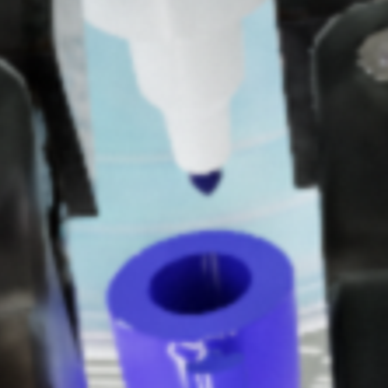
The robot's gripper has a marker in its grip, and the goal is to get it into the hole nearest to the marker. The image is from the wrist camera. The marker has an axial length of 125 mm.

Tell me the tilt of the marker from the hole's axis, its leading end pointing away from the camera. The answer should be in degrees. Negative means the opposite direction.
7
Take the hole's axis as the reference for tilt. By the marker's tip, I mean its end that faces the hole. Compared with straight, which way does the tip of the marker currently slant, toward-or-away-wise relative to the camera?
Away from the camera
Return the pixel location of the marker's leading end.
(208, 194)
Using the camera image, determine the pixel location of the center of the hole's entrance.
(199, 284)
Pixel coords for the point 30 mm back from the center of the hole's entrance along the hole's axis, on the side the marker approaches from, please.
(175, 116)
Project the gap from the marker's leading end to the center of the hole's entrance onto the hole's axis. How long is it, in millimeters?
16 mm
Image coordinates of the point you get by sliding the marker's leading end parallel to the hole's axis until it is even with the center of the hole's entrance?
(220, 282)
